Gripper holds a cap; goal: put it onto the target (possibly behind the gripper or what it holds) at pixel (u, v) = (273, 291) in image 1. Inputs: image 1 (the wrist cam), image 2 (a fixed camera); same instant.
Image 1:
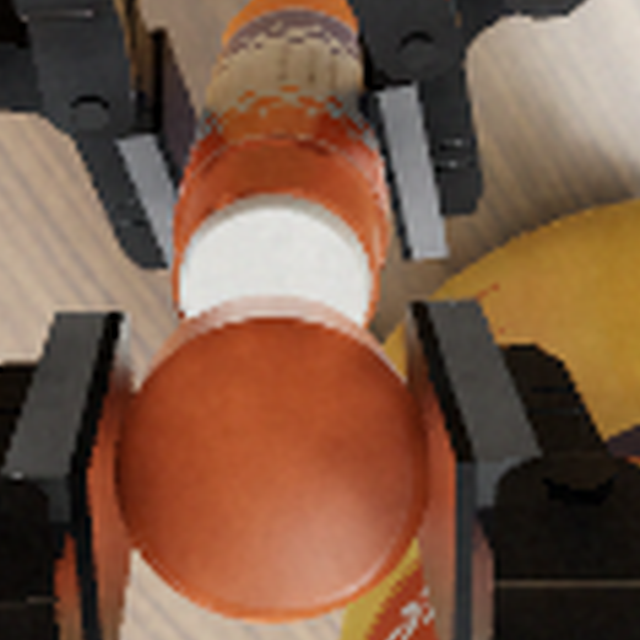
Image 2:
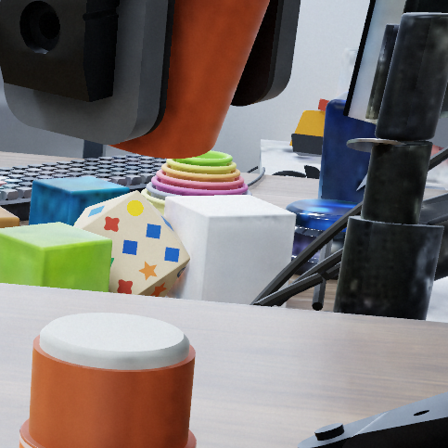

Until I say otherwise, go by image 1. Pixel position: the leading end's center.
[270, 429]
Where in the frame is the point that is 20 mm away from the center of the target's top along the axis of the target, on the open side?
[262, 368]
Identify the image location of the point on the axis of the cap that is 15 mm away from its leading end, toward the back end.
[272, 456]
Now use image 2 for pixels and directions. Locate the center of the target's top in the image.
[115, 330]
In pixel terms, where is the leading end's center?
[125, 111]
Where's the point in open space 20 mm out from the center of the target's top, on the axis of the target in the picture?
[125, 199]
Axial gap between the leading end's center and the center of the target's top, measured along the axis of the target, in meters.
0.033 m
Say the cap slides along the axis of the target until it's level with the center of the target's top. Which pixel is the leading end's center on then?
[109, 332]
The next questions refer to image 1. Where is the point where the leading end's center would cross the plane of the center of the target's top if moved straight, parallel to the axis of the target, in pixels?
[286, 292]
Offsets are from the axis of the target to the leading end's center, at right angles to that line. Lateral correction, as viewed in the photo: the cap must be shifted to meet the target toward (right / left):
Left
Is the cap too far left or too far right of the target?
right
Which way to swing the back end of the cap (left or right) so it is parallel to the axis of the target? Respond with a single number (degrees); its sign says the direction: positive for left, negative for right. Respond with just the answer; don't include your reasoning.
1
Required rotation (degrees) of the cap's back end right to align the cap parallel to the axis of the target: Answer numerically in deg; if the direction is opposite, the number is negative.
-1
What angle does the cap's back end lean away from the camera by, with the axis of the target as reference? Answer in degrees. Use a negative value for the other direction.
-20
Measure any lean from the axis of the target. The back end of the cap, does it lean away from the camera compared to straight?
No
